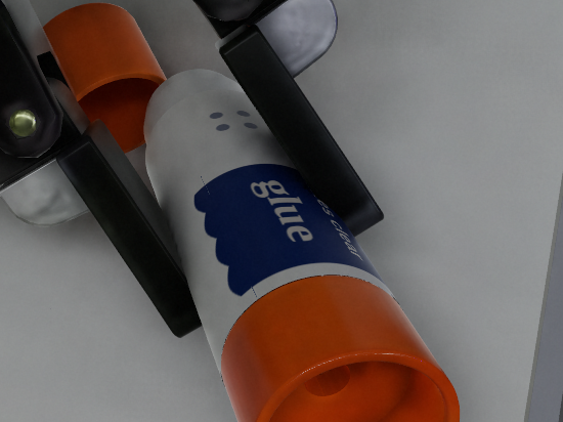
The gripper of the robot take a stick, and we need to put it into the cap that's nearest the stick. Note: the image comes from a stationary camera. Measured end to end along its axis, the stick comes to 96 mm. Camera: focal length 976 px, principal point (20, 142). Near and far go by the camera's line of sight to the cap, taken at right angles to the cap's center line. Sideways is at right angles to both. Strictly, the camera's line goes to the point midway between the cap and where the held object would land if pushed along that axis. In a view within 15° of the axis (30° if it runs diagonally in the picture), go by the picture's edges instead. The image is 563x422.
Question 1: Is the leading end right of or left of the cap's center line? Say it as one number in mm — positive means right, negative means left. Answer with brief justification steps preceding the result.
Leading end at (194, 114), cap at (116, 118)
Gap along the axis ≈ 6.9 mm
Pushed straight in, it lands at (182, 91)
Its miss has a component of 70.6 px right
Scale that way ≈ 4.61 px/mm
Offset = 70.6 / 4.61 = 15.3 mm
Final answer: 15.3

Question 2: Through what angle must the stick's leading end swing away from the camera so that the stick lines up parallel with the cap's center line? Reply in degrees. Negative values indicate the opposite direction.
-25
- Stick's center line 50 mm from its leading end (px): (258, 241)
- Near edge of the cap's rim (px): (98, 86)
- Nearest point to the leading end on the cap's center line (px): (126, 141)
